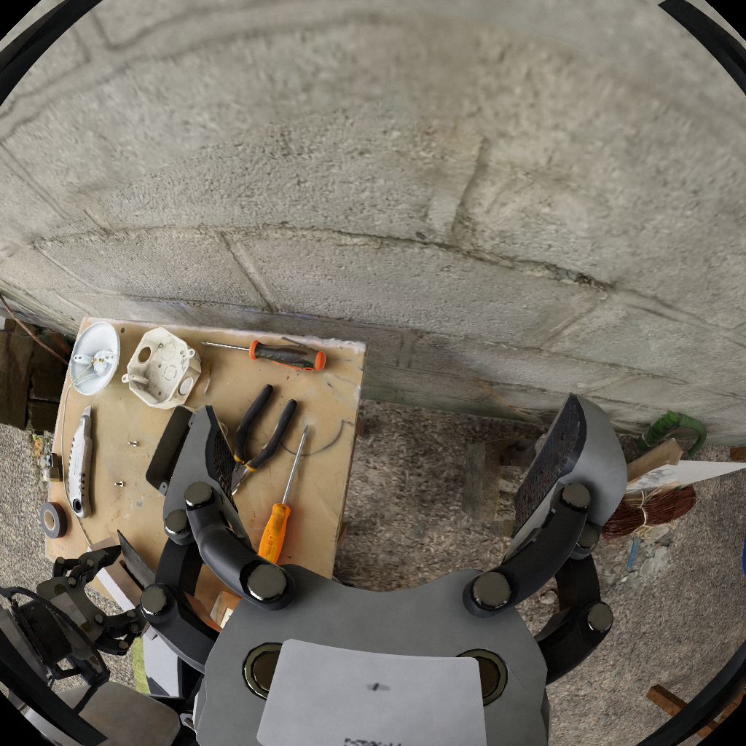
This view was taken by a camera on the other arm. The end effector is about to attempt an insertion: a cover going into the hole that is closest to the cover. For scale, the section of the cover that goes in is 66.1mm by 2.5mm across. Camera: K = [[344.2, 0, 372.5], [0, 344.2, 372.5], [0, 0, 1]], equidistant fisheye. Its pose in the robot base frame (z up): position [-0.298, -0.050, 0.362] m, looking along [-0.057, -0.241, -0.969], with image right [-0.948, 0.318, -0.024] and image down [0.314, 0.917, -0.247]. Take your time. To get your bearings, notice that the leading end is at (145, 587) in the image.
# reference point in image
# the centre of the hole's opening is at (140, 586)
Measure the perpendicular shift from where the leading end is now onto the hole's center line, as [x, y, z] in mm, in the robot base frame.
[2.8, -5.2, -0.9]

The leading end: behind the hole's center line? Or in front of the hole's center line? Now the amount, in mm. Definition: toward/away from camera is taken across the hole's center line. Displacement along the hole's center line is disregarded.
In front, 3 mm

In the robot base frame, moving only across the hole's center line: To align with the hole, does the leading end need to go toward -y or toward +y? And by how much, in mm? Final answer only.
-y, 5 mm

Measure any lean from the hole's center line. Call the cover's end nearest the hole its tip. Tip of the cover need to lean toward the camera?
Yes

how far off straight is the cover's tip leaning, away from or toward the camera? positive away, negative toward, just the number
+19°

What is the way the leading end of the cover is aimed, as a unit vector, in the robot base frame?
[0.65, 0.43, -0.63]

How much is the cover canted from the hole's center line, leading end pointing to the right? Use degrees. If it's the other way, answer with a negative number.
10

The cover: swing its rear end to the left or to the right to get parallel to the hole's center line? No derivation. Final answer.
Right
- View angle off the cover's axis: 16°
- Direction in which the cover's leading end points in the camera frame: [-0.46, 0.75, 0.47]
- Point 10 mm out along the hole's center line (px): (142, 582)

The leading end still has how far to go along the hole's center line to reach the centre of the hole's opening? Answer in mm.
Hard to tell from this far: probably 0 to 27 mm. A closer look would settle it.
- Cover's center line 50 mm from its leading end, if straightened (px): (155, 567)
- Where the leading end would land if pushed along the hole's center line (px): (143, 590)
